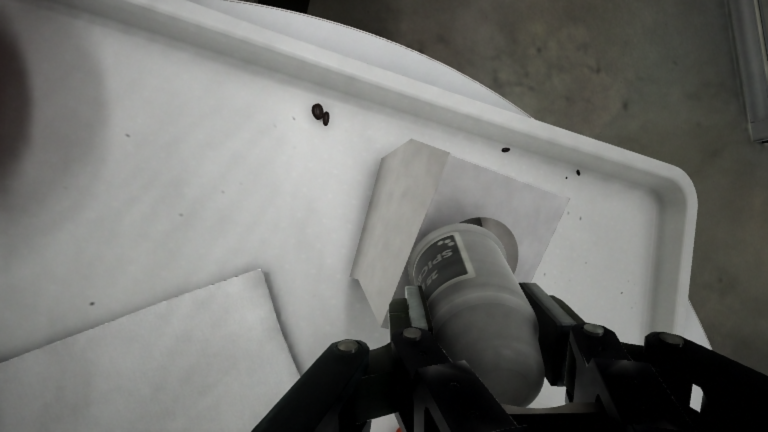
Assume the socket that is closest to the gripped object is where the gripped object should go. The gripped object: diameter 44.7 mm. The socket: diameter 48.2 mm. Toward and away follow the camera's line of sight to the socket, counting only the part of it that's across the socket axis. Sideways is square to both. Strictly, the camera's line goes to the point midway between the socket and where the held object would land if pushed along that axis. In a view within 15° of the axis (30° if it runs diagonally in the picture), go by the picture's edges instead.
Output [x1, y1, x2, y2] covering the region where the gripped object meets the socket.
[290, 22, 700, 432]
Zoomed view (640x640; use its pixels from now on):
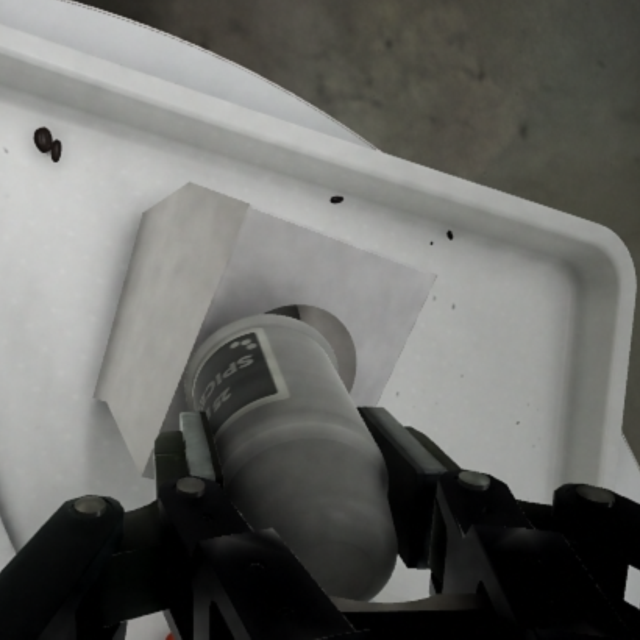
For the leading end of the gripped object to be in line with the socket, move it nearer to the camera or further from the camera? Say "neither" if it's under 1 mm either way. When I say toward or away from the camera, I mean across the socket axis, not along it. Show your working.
Leading end at (260, 380), socket at (287, 378)
Gap along the axis ≈ 7.6 mm
Pushed straight in, it lands at (249, 370)
Its miss has a component of 33.5 px nearer to the camera
Scale that way ≈ 2.72 px/mm
Offset = 33.5 / 2.72 = 12.3 mm
Final answer: further
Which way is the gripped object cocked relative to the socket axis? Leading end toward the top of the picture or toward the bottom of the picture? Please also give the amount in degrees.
up, 14 degrees
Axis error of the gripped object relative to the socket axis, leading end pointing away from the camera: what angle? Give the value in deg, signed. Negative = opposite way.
+6
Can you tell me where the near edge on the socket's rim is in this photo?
(238, 332)
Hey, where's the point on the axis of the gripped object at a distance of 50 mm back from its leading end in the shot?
(300, 496)
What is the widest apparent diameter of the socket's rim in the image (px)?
155 px
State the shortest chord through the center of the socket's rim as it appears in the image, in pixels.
127 px
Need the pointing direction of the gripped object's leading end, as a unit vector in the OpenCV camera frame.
[-0.02, -0.40, 0.91]
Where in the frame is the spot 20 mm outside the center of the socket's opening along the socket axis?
(320, 406)
